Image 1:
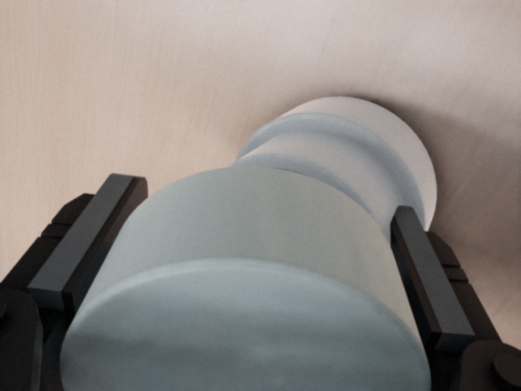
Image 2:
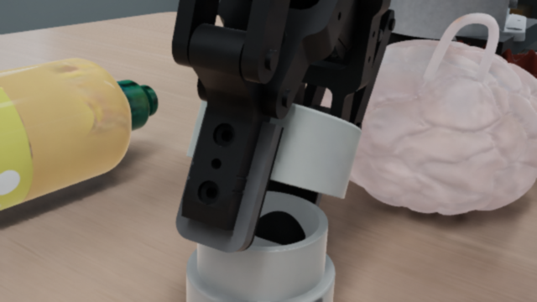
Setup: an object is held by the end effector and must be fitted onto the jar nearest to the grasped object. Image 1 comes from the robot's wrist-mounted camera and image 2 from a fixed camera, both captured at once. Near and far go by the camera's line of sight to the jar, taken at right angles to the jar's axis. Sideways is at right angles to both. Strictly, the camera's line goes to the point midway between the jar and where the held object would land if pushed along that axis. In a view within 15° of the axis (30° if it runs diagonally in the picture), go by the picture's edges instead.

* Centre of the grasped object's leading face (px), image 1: [252, 289]
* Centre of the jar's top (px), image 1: [284, 250]
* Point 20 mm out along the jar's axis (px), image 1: [237, 304]
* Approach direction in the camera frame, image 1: [0.47, -0.38, 0.80]
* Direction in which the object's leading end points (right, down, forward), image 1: [0.05, -0.53, 0.84]
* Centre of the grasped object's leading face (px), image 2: [265, 177]
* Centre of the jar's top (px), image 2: [262, 217]
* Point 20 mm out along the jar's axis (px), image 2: [264, 162]
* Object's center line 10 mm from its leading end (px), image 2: [273, 148]
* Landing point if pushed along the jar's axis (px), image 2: [263, 217]
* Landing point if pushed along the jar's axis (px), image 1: [285, 251]

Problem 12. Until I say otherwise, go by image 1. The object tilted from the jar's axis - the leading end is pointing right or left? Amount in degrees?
25° left

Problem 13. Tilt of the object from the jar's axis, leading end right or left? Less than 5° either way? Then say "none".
Left

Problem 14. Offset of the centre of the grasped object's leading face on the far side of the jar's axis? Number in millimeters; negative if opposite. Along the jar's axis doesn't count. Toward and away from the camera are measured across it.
0.1

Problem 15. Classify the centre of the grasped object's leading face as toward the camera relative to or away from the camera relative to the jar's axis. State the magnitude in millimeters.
0.1 mm away
